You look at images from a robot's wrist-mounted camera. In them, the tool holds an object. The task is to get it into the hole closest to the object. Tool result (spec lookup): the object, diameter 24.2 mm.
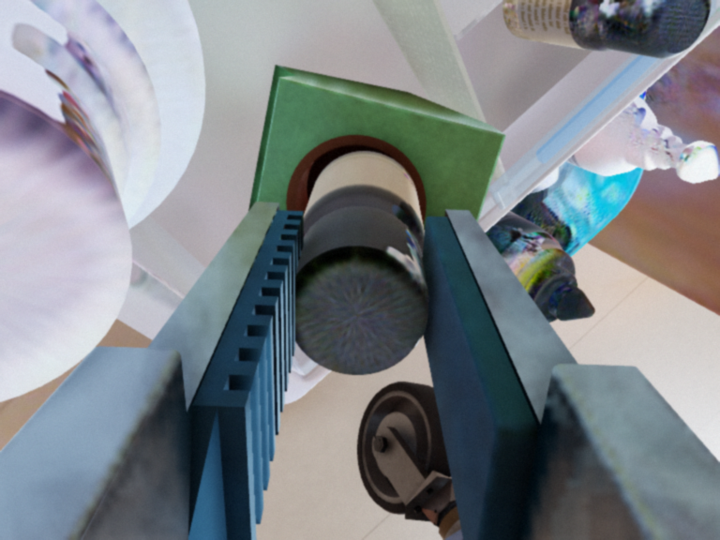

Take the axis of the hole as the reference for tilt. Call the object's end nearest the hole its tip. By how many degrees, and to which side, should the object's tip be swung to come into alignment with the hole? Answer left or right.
1.9 degrees, right
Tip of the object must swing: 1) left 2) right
2
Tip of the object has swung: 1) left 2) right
1
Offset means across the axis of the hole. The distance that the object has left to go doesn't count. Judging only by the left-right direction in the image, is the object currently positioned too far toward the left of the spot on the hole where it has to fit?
No
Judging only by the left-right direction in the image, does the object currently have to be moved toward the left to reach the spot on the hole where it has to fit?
Yes
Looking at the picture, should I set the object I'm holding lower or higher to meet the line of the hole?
lower
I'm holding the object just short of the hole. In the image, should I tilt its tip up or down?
Down
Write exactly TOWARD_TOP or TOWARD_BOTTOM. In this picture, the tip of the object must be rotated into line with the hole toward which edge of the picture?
TOWARD_BOTTOM
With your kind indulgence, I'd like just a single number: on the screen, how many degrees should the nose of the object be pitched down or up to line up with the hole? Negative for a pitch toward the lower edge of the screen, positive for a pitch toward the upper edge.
-2.2°
